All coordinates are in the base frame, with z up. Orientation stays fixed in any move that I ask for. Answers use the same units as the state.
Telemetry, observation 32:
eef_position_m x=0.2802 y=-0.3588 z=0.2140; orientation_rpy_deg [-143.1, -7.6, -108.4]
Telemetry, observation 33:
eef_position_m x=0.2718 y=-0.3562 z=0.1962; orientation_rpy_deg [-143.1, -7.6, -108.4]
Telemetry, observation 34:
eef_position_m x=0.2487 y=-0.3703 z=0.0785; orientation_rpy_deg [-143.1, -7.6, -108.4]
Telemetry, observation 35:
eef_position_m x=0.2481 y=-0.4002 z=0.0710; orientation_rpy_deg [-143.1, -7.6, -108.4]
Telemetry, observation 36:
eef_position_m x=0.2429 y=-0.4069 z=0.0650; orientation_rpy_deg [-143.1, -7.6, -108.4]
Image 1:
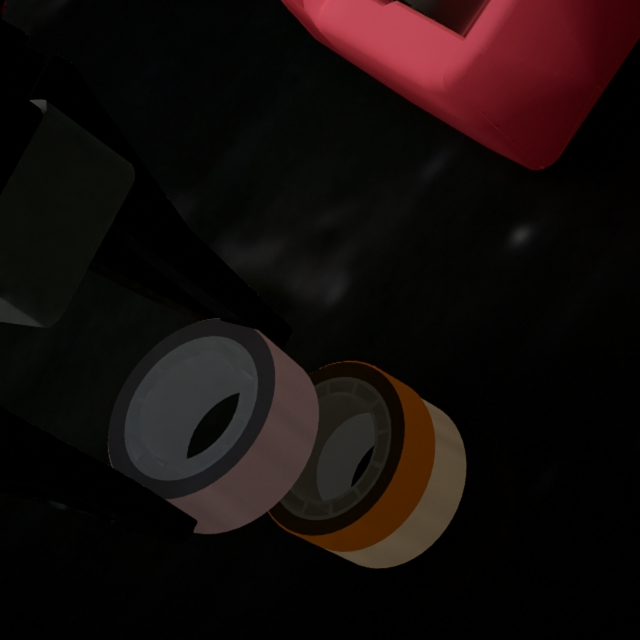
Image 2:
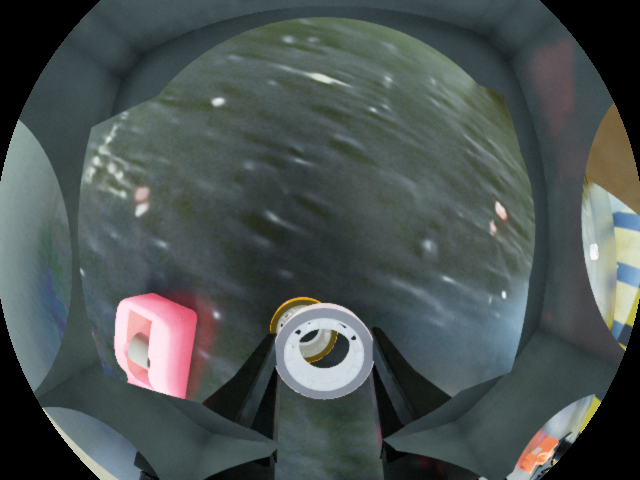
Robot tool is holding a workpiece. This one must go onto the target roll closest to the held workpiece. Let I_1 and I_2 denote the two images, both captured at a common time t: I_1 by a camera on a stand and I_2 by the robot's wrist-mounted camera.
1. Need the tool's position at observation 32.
x=0.2802 y=-0.3588 z=0.2140
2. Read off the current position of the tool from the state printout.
x=0.2429 y=-0.4069 z=0.0650
